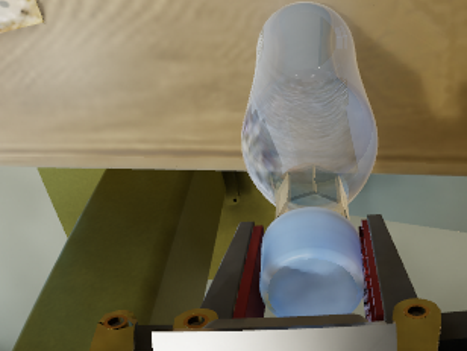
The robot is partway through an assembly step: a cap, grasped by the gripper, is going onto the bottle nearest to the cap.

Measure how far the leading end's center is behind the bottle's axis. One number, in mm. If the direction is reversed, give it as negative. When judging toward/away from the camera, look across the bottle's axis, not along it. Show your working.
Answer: Leading end at [311, 246], bottle at [312, 222]
Gap along the axis ≈ 20.8 mm
Pushed straight on, it lands at [310, 210]
Its miss has a component of 12.1 px toward the viewer
Scale that way ≈ 2.34 px/mm
Offset = 12.1 / 2.34 = 5.2 mm
Final answer: -5.2

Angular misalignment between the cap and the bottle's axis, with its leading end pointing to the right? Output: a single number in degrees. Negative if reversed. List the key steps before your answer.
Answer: Leading end at [311, 246]
20 mm back along its center line: [312, 287]
If it were straight, that would be at [311, 287]
The difference has a component of 0.5 px to the right
At about 3.39 px/mm, that's 0.5 / 3.39 = 0.1 mm
Its rear end leans asin(0.1 / 20) = 0° that way
Final answer: 0

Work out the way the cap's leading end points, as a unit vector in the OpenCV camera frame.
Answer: [0.02, -0.54, 0.84]
